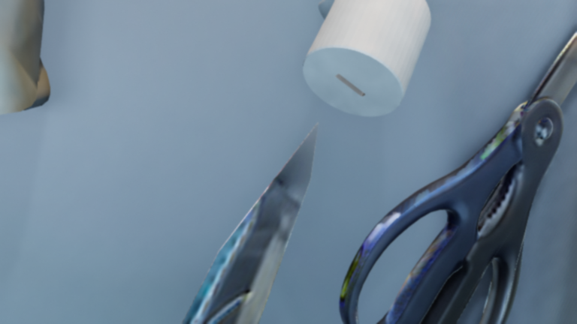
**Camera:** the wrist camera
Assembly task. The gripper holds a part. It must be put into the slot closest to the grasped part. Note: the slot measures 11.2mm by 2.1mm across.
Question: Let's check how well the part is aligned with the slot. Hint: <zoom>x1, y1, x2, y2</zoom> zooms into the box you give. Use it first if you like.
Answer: <zoom>200, 10, 470, 280</zoom>
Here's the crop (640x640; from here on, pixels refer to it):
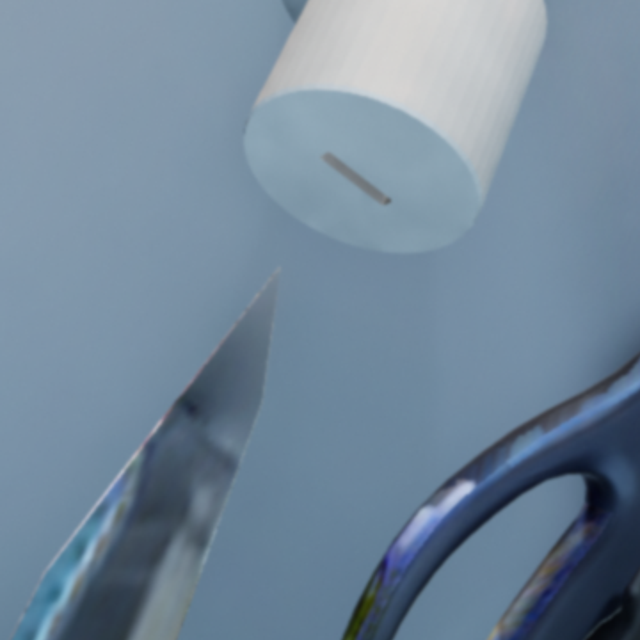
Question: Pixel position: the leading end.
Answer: (279, 267)
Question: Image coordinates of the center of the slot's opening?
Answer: (356, 179)
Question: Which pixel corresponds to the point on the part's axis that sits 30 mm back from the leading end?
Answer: (182, 486)
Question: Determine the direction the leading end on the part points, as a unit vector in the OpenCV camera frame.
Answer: [0.40, -0.87, 0.28]
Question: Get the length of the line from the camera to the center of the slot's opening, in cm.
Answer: 12.3 cm
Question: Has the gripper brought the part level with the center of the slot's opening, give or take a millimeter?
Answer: No
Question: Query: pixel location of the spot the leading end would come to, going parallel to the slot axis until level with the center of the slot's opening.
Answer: (325, 168)
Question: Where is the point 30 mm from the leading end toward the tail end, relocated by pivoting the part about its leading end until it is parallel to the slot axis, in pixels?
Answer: (180, 481)
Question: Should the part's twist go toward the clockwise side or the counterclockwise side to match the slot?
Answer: clockwise
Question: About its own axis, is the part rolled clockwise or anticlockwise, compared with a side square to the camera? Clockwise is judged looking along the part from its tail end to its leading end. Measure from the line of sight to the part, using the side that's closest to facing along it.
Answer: Clockwise
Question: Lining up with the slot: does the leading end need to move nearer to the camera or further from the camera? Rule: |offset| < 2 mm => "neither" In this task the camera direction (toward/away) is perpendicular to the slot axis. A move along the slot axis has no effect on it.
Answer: neither
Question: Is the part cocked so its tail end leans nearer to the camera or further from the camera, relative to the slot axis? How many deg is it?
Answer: Further, 4°
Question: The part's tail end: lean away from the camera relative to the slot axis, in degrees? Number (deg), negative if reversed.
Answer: 4
